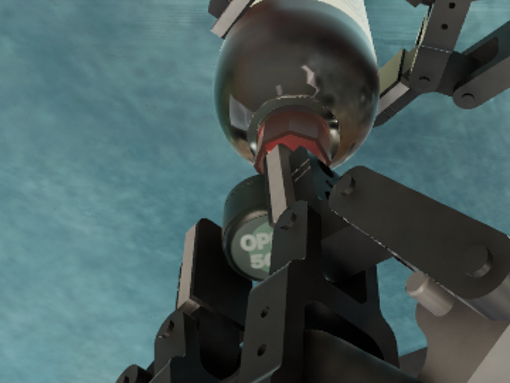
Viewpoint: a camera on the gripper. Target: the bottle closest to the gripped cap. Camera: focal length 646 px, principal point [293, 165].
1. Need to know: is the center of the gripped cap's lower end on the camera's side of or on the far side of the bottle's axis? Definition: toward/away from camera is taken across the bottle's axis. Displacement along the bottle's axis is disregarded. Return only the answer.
Far side
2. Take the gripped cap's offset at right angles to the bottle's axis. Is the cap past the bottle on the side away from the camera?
Yes
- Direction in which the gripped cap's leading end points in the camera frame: [-0.08, -0.51, 0.86]
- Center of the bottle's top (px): [292, 164]
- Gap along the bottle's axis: 0.79 cm
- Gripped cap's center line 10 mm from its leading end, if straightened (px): [267, 230]
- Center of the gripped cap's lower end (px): [269, 211]
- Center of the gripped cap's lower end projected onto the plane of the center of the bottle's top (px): [270, 197]
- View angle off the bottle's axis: 31°
